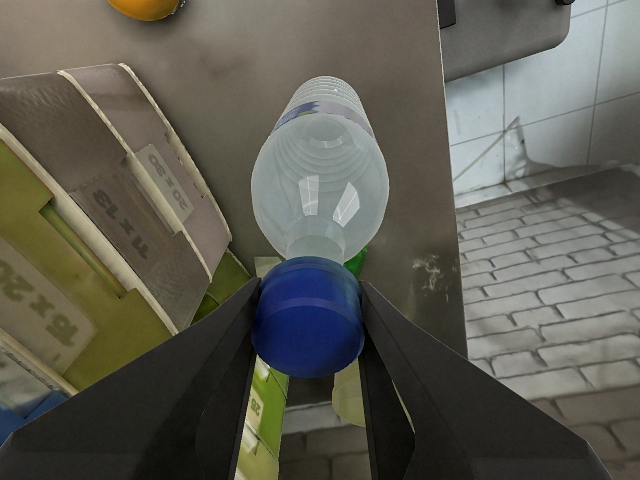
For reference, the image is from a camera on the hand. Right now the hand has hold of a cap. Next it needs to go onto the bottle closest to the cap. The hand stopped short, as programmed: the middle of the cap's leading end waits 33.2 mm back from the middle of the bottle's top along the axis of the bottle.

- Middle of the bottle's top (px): (314, 259)
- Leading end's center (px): (310, 298)
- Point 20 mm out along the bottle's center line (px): (312, 290)
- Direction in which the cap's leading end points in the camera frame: [0.01, -0.51, 0.86]
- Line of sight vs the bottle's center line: 36°
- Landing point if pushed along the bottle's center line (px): (314, 245)
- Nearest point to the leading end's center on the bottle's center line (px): (310, 314)
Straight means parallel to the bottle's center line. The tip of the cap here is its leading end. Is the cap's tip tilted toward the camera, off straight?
No.
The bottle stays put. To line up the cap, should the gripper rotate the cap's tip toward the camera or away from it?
Rotate the tip 2° toward the camera.
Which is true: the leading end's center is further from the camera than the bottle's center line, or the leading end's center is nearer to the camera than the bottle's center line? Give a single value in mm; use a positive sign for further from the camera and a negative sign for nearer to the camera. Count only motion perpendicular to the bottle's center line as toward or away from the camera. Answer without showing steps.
-7.6
